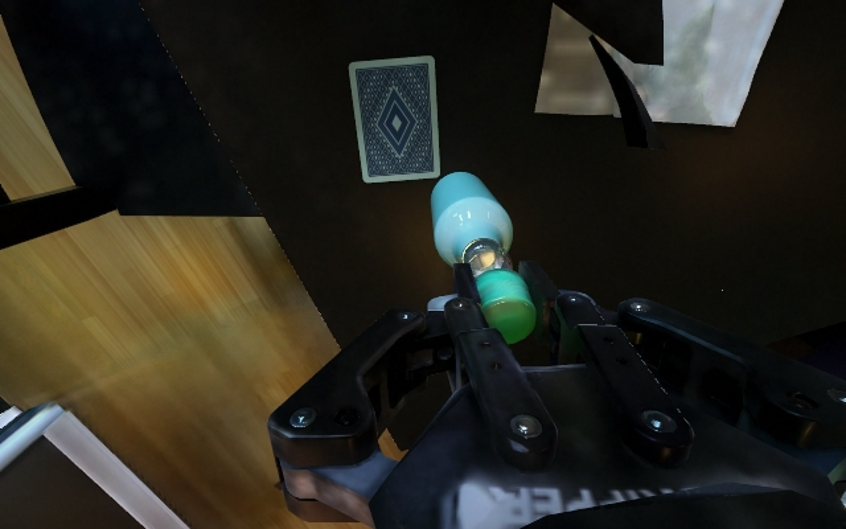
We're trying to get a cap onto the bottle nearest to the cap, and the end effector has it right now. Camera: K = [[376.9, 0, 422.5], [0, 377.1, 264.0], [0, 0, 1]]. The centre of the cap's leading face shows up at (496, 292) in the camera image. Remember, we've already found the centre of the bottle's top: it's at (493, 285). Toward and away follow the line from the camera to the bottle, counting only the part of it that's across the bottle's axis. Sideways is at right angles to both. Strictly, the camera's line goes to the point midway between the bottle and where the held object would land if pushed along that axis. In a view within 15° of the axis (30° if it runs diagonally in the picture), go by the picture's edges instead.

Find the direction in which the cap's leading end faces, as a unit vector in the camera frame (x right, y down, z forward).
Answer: [-0.02, -0.51, 0.86]
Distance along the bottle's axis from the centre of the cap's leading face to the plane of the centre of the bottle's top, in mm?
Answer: 4.1 mm
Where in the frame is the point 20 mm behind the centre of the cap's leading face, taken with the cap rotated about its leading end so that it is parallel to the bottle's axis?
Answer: (506, 316)
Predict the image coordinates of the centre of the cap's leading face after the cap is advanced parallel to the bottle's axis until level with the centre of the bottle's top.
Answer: (495, 288)
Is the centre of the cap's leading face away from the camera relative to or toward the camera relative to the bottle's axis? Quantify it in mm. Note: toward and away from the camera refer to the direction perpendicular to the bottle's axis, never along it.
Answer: Away, 1.8 mm
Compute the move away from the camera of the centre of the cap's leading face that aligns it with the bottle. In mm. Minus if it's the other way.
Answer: -1.8
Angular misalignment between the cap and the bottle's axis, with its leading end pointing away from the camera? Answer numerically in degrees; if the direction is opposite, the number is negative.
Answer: -7
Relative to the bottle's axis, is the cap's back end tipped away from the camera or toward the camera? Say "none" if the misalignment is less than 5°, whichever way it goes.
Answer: Away
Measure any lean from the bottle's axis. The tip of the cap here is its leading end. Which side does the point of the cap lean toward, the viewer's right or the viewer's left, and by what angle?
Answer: The viewer's right, 3°
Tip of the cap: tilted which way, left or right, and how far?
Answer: 3° to the right
